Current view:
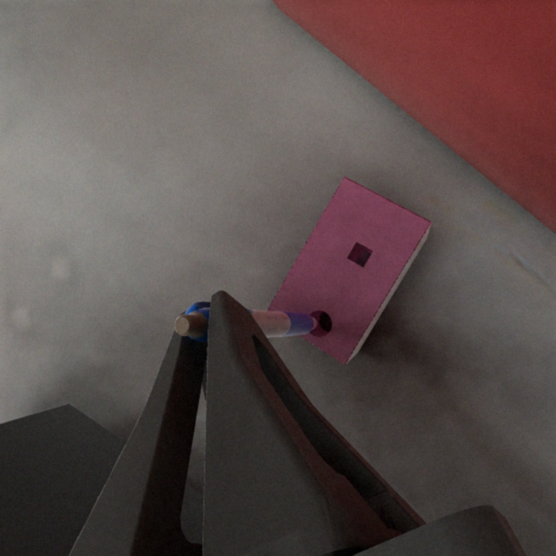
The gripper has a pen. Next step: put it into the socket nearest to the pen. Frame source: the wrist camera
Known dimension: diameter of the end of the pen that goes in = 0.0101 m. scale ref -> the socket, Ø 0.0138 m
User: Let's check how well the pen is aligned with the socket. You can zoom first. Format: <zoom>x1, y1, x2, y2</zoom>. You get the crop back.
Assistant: <zoom>270, 280, 370, 380</zoom>
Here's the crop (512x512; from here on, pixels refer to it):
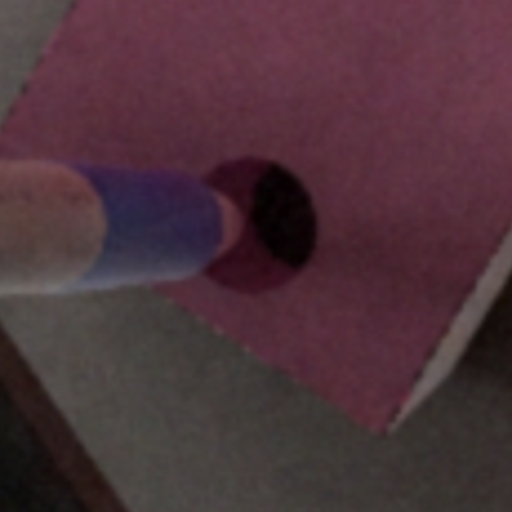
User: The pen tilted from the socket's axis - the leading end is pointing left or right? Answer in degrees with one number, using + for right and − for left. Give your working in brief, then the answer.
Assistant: Leading end at (222, 223)
50 mm back along its center line: (82, 224)
If it were straight, that would be at (101, 251)
The difference has a component of 19.3 px left
At about 11.94 px/mm, that's 19.3 / 11.94 = 1.6 mm
Its rear end leans asin(1.6 / 50) = 2° that way, so its leading end points right
Answer: 2
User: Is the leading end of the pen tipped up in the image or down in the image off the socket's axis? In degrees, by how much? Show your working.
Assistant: Leading end at (222, 223)
50 mm back along its center line: (82, 224)
If it were straight, that would be at (101, 251)
The difference has a component of 27.2 px up in the image
At about 12.38 px/mm, that's 27.2 / 12.38 = 2.2 mm
Its rear end leans asin(2.2 / 50) = 3° that way, so its leading end points down in the image
Answer: Down, 3 deg
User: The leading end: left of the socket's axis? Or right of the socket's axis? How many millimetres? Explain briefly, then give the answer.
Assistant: Leading end at (222, 223), socket at (249, 225)
Gap along the axis ≈ 3.1 mm
Pushed straight in, it lands at (228, 222)
Its miss has a component of 20.8 px left
Scale that way ≈ 9.64 px/mm
Offset = 20.8 / 9.64 = 2.2 mm
Answer: Left, 2.2 mm
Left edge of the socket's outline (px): (182, 224)
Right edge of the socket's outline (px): (318, 226)
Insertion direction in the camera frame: [0.27, 0.05, 0.96]
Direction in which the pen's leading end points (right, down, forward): [0.30, 0.09, 0.95]
